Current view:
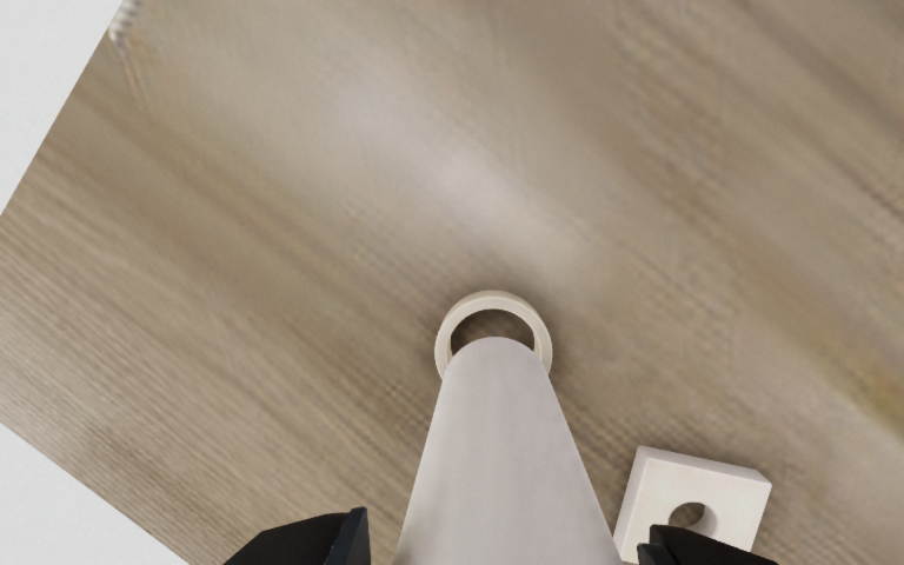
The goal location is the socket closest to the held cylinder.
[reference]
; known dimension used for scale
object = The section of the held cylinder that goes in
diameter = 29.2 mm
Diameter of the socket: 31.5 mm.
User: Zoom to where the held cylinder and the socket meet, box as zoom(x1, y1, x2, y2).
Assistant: zoom(250, 105, 710, 565)
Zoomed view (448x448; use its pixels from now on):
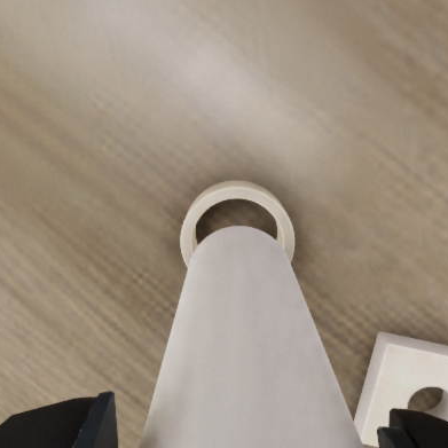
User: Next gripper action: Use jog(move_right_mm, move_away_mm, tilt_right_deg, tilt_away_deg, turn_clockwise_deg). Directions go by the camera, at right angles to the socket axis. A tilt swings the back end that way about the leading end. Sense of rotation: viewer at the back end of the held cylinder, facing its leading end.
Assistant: jog(0.1, 0.0, 0, 0, 0)
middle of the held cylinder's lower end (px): (239, 275)
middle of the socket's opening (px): (237, 243)
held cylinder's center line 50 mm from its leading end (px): (247, 396)
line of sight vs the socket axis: 18 deg
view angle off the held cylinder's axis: 22 deg
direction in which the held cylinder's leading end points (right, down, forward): [0.08, -0.14, 0.99]
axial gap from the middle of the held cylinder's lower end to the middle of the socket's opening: 29.4 mm
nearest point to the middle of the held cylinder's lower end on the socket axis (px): (239, 275)
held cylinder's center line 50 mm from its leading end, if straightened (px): (249, 394)
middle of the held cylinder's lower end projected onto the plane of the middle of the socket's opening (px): (236, 243)
